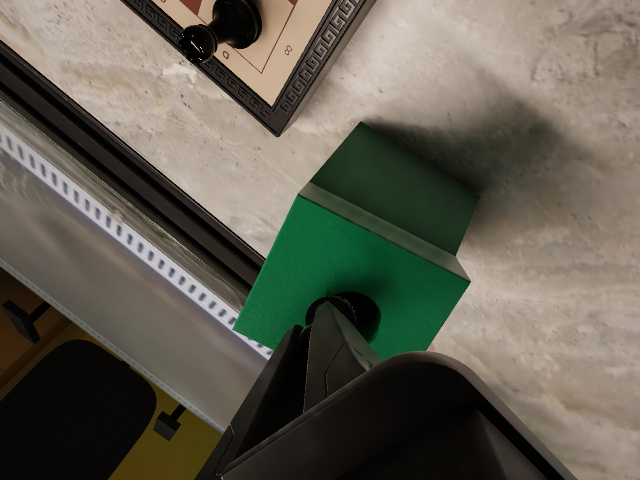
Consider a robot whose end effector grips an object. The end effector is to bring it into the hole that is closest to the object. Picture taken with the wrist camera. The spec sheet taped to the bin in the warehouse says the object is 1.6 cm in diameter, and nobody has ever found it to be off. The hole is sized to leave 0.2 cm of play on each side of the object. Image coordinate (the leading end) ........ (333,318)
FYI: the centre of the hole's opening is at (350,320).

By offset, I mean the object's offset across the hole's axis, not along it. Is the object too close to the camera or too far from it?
Too close
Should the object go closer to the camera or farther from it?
Farther
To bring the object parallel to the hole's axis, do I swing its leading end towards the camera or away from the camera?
towards
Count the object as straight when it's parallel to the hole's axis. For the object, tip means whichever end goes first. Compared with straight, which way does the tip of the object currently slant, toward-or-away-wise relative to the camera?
Away from the camera
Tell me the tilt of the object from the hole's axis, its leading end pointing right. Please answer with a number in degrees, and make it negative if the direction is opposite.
11.2
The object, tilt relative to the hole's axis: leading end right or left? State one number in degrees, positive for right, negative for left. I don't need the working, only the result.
11.2
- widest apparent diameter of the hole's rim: 63 px
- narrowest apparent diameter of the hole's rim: 57 px
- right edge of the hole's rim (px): (381,325)
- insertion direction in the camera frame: [0.11, -0.27, 0.96]
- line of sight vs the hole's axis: 26.2 degrees
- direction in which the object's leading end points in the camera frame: [0.28, -0.11, 0.95]
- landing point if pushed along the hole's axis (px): (334,315)
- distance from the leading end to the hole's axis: 5 mm
